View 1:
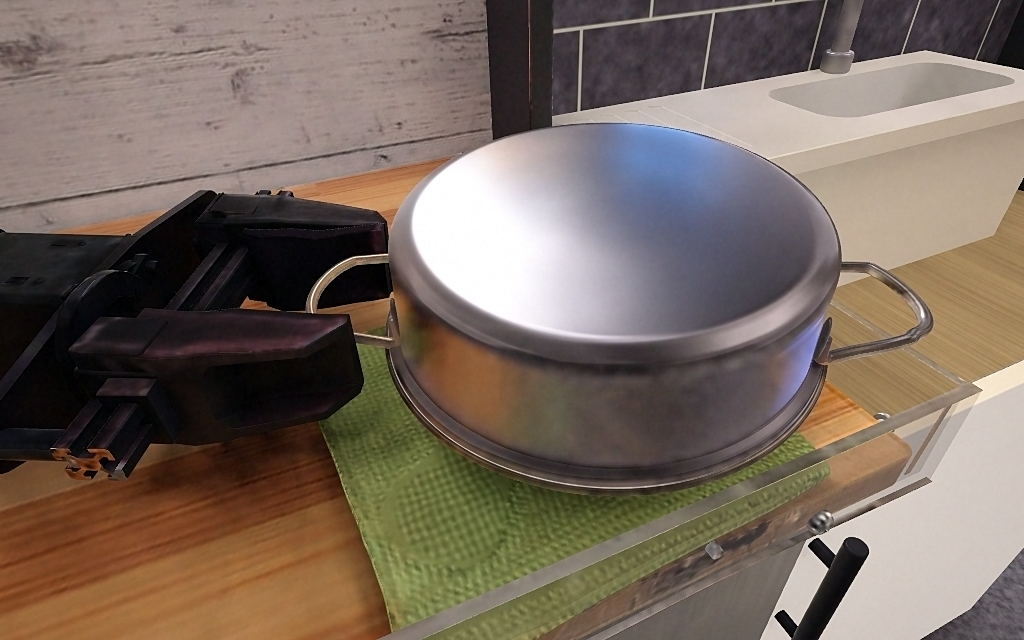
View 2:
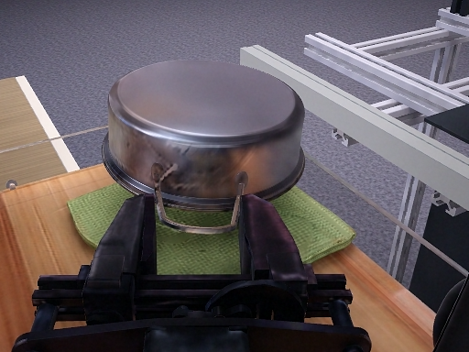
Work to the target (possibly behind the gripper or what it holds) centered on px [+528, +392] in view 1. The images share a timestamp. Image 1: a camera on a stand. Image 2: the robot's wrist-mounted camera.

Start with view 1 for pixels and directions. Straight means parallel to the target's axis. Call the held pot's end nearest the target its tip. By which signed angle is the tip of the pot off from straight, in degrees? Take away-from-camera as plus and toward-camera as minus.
+5°
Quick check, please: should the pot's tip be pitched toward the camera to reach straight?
Yes
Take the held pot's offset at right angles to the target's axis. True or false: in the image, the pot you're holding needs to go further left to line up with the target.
True
